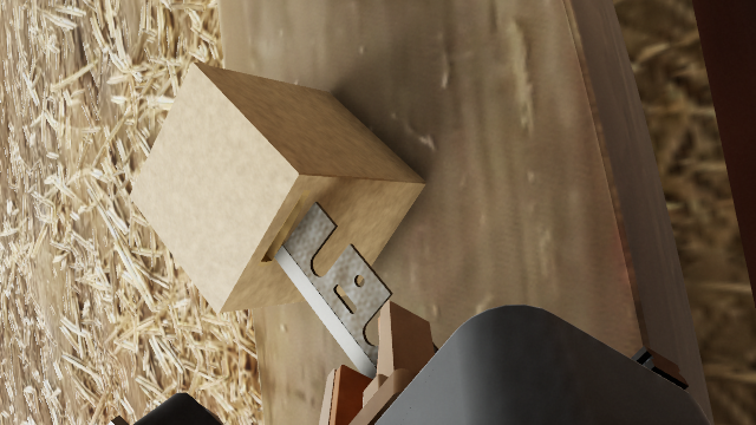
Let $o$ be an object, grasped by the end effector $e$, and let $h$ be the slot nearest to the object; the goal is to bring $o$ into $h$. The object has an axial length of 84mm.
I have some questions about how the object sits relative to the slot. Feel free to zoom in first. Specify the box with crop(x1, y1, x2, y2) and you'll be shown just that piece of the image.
crop(190, 130, 420, 360)
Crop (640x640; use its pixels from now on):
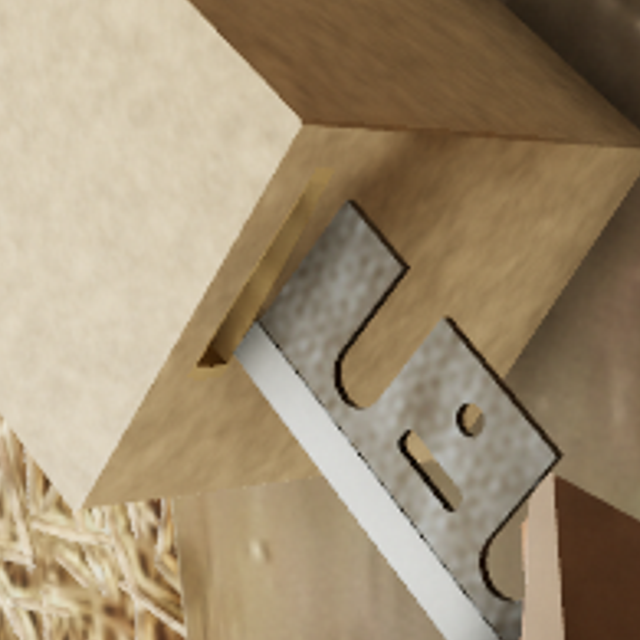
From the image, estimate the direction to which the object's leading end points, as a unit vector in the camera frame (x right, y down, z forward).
[-0.60, -0.69, 0.41]
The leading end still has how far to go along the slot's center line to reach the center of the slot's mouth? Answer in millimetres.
1 mm
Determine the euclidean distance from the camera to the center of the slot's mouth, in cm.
22.0 cm
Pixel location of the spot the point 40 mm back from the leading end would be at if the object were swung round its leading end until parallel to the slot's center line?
(513, 524)
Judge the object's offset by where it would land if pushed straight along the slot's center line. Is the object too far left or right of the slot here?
right
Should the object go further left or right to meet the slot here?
left
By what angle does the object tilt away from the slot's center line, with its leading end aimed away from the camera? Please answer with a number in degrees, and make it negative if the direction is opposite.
-4
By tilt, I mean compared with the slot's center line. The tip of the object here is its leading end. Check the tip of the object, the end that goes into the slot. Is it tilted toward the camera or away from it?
Toward the camera
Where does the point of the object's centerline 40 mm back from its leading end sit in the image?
(503, 546)
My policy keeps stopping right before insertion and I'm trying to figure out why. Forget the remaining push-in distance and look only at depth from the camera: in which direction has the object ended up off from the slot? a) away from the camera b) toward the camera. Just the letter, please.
a
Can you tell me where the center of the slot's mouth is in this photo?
(263, 276)
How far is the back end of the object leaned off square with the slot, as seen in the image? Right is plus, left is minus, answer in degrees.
-3°
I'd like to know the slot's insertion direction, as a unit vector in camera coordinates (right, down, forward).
[-0.62, -0.63, 0.47]
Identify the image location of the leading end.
(294, 278)
